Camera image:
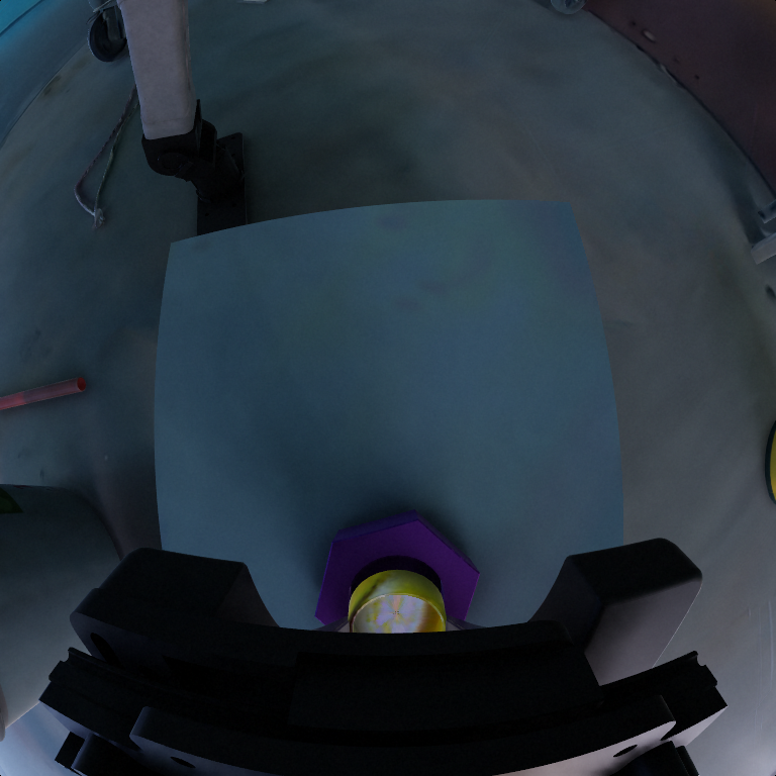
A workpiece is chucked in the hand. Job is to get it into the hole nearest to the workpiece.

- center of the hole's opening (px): [396, 599]
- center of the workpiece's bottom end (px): [396, 609]
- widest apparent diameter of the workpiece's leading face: 94 px
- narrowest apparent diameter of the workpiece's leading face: 77 px
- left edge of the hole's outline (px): [348, 600]
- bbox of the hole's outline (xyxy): [348, 555, 444, 638]
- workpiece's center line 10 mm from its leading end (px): [397, 622]
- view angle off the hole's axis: 24 deg
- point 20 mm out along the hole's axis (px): [397, 619]
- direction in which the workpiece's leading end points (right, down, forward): [-0.01, 0.06, 1.00]
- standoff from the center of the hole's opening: 4.3 mm
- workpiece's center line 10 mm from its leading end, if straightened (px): [396, 620]
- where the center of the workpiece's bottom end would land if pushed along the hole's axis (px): [396, 605]
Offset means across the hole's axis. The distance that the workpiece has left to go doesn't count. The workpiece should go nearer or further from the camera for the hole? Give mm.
Nearer, 3.2 mm.
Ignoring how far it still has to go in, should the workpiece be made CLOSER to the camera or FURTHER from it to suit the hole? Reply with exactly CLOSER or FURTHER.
CLOSER
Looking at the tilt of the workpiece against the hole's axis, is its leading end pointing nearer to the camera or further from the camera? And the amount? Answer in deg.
nearer, 4 deg
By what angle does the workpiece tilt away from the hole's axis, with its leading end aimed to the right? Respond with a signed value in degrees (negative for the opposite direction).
0
